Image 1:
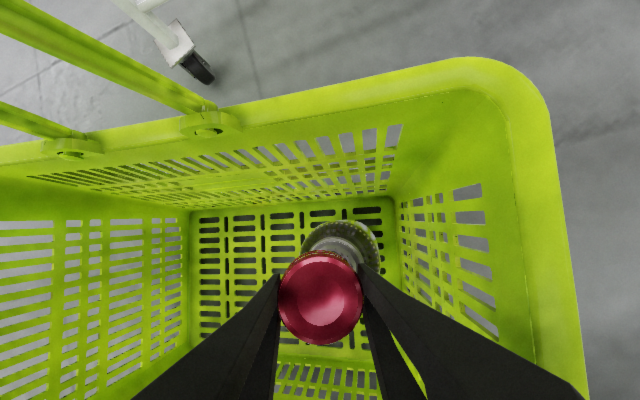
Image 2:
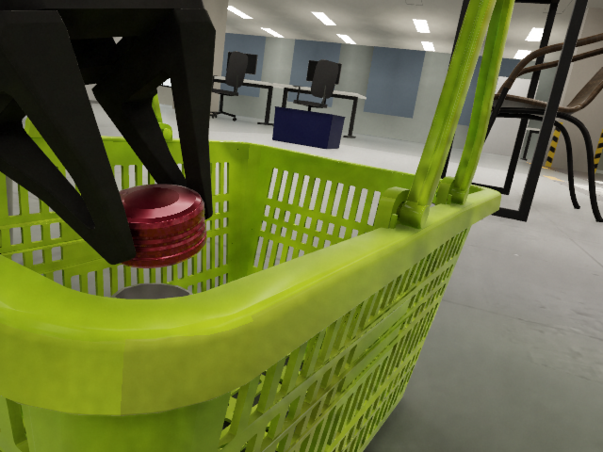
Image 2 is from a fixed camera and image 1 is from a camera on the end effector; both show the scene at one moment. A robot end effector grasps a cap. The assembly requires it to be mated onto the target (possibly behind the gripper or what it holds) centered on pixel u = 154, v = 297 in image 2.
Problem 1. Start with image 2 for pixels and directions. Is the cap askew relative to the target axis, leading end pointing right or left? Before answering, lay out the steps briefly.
Leading end at (158, 243)
20 mm back along its center line: (152, 198)
If it were straight, that would be at (161, 195)
The difference has a component of 9.1 px left
At about 2.73 px/mm, that's 9.1 / 2.73 = 3.3 mm
Its back end leans asin(3.3 / 20) = 9° that way, so its leading end points right
Final answer: right
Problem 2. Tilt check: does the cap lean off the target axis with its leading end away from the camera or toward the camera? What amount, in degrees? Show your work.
If it were straight, the cap would be seen about 72° from end-on
It's seen about 61° from end-on
Its back end leans 72 - 61 = 11° toward the camera, so its leading end points away from the camera
Final answer: away, 11 deg
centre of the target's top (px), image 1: (328, 275)
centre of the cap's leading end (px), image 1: (319, 288)
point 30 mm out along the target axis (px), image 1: (316, 291)
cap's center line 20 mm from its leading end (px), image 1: (320, 300)
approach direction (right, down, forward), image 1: [0.22, 0.07, 0.97]
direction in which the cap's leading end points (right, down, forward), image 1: [-0.04, 0.12, 0.99]
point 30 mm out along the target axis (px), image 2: (159, 228)
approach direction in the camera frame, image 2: [-0.14, 0.96, 0.23]
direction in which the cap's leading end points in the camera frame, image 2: [-0.03, 0.89, 0.46]
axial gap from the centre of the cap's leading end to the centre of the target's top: 23.3 mm
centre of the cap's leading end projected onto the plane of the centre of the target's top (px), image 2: (154, 297)
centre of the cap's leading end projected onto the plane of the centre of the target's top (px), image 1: (327, 276)
